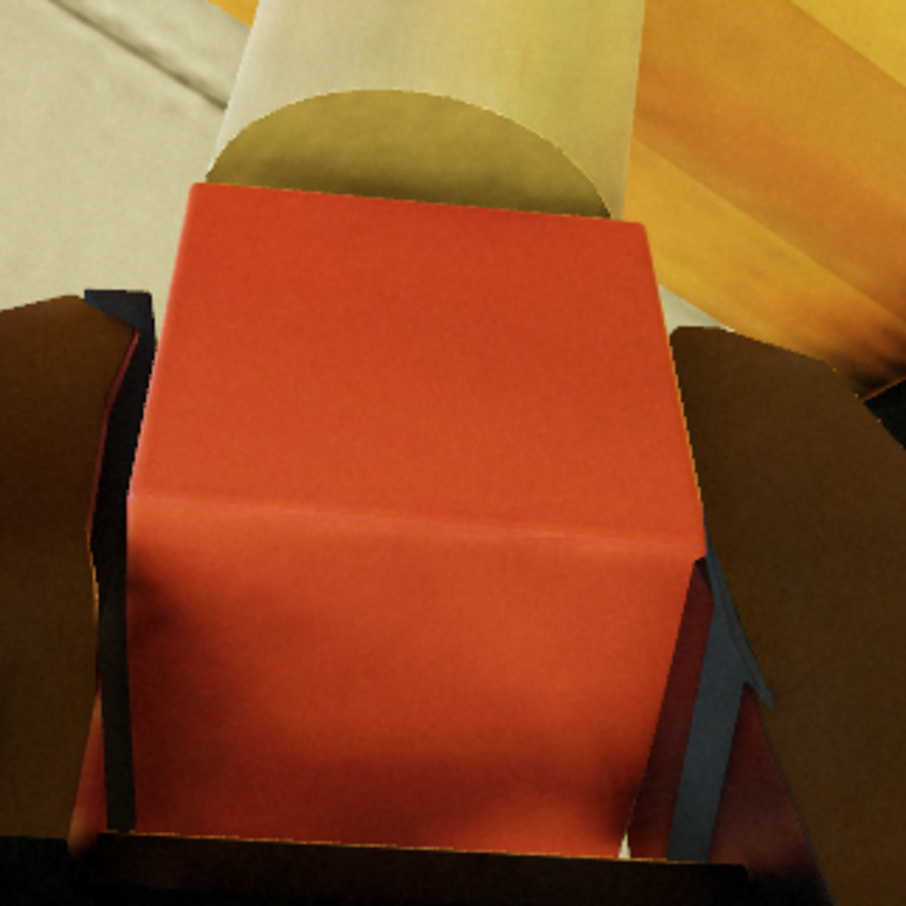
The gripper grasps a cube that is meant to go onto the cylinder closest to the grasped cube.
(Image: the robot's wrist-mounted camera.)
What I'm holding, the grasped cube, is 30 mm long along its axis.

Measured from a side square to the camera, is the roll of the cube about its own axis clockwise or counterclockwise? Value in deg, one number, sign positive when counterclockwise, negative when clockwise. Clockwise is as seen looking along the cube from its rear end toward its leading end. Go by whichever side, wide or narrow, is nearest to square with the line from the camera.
-6
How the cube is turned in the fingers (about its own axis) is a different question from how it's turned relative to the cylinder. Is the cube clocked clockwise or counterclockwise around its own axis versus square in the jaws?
clockwise
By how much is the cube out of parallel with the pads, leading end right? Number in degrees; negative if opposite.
0
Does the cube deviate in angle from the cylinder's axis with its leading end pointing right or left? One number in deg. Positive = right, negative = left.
-6
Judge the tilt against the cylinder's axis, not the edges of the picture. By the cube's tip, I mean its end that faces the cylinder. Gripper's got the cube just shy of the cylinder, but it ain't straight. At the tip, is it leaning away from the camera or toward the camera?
Away
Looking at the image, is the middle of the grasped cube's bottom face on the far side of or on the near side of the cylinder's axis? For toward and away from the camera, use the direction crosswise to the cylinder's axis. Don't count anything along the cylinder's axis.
far side
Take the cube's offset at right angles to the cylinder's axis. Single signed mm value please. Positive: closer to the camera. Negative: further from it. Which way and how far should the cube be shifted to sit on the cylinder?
5.0
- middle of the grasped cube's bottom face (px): (394, 381)
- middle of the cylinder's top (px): (405, 245)
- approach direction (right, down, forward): [0.18, -0.79, 0.59]
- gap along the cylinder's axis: 8.0 mm
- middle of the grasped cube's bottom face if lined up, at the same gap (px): (387, 334)
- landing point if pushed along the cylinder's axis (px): (411, 293)
